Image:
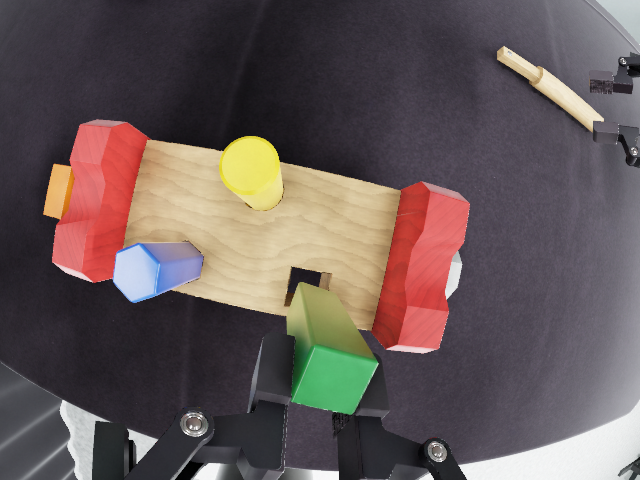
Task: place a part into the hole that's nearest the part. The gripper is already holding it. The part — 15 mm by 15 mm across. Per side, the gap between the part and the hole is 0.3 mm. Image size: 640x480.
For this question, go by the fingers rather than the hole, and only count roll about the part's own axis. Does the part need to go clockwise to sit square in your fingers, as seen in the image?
No

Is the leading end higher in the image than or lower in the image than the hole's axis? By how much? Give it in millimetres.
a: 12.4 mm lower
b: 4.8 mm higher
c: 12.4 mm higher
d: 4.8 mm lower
d

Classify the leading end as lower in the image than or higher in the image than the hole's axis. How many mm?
4.8 mm lower

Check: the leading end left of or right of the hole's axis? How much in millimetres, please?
1.0 mm right

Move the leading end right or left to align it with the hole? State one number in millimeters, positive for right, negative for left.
-1.0

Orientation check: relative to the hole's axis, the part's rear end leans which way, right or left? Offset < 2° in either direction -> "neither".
neither

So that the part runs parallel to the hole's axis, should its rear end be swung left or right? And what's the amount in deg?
1° left

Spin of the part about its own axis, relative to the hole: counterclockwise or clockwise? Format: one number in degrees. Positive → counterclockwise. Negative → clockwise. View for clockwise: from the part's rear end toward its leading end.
-8

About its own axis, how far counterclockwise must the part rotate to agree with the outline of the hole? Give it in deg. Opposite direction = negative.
+8

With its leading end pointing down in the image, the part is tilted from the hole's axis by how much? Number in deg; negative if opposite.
-5

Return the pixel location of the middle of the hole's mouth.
(307, 290)

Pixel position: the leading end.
(311, 305)

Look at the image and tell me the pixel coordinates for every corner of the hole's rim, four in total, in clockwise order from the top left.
(291, 266), (331, 274), (323, 312), (284, 305)

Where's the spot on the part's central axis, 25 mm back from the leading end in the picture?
(318, 331)

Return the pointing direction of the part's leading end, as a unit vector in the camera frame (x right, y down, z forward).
[-0.11, -0.10, 0.99]

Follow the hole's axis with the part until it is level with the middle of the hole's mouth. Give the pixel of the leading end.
(310, 302)

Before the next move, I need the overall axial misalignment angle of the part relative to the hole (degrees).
5
